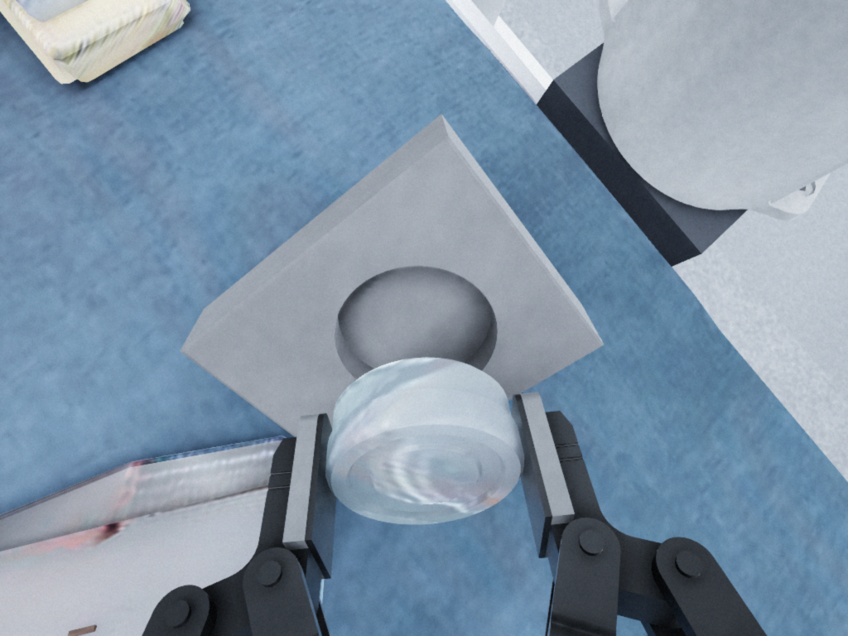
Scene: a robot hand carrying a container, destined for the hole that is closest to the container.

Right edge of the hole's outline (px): (497, 333)
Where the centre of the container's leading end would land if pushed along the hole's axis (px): (417, 339)
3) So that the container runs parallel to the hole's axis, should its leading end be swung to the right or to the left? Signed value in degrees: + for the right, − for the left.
1.0
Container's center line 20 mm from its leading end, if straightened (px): (424, 465)
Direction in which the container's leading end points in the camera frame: [-0.07, -0.68, 0.73]
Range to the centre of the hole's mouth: 18.8 cm
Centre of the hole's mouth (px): (416, 338)
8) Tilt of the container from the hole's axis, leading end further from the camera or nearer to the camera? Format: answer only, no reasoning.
Nearer
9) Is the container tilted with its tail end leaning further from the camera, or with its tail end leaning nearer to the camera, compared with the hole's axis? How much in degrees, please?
Further, 10.1 deg
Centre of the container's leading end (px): (421, 412)
